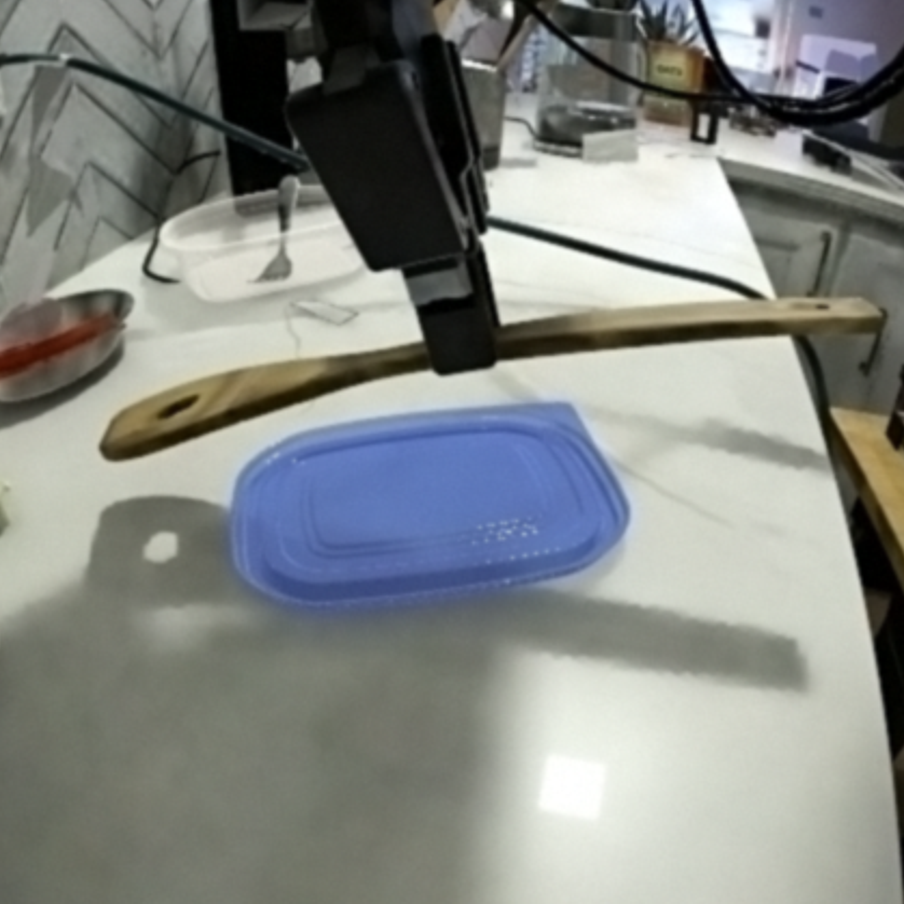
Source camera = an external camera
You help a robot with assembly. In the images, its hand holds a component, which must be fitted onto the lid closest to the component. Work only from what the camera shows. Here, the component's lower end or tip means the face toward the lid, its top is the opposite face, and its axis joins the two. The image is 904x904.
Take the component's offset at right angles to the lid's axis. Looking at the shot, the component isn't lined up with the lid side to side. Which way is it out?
Right
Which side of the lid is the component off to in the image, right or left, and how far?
Right, 2.8 mm
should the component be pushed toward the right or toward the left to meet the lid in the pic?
toward the left
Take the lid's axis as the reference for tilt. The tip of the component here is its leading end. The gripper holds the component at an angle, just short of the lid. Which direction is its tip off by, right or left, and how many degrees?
Right, 12 degrees
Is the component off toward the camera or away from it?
toward
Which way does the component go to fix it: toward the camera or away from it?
Away from the camera, 15.6 mm.
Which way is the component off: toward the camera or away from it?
Toward the camera, 15.6 mm.
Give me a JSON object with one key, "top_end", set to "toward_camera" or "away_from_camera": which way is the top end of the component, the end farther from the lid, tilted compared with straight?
{"top_end": "away_from_camera"}
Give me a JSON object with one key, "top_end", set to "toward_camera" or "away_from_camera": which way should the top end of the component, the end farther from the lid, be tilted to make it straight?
{"top_end": "toward_camera"}
